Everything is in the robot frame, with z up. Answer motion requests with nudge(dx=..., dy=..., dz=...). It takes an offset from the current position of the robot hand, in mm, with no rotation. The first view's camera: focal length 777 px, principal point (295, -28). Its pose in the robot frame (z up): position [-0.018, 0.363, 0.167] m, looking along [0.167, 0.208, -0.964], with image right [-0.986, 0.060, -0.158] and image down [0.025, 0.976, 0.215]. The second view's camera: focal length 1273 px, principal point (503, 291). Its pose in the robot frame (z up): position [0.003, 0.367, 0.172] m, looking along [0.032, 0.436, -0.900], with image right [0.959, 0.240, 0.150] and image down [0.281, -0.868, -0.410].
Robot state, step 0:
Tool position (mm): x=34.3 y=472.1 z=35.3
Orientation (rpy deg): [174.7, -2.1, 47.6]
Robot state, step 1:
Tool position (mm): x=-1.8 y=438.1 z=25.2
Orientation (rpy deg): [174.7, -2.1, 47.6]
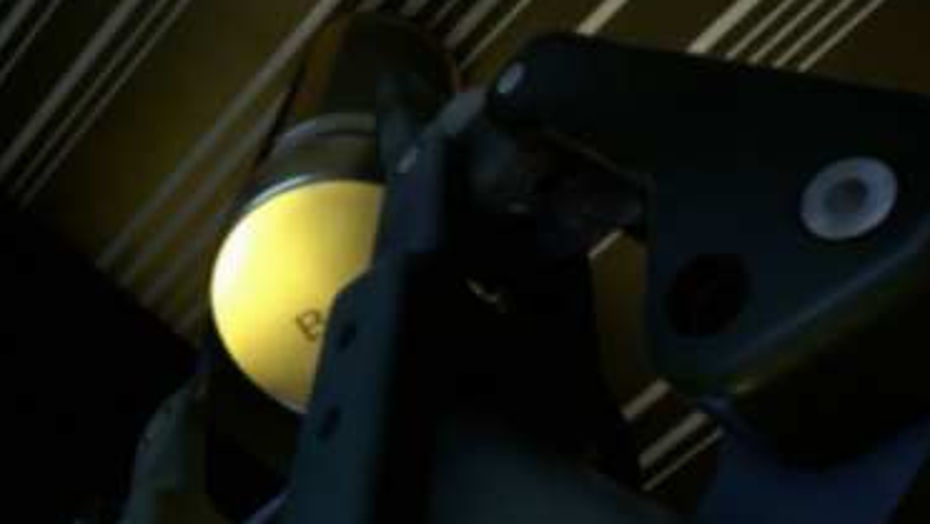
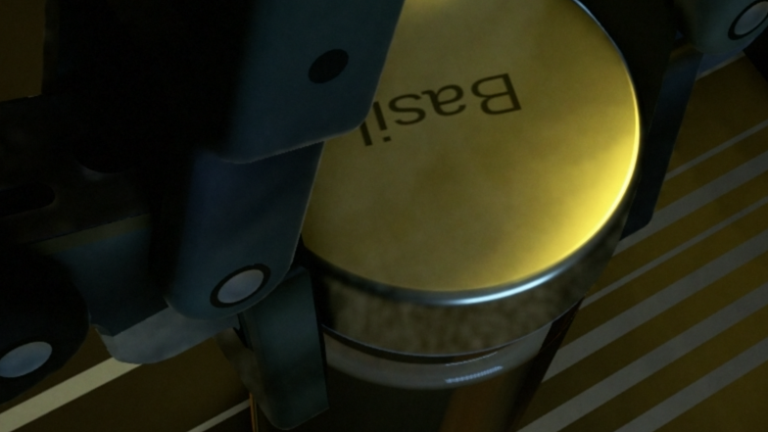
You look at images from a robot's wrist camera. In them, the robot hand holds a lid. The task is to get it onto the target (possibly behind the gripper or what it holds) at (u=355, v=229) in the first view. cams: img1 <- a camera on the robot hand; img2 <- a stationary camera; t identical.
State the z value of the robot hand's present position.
25.2

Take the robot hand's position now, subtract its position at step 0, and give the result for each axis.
x=-36.1 y=-34.0 z=-10.1

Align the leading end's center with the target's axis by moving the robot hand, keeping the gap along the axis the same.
nudge(dx=-0.5, dy=0.4, dz=0.0)
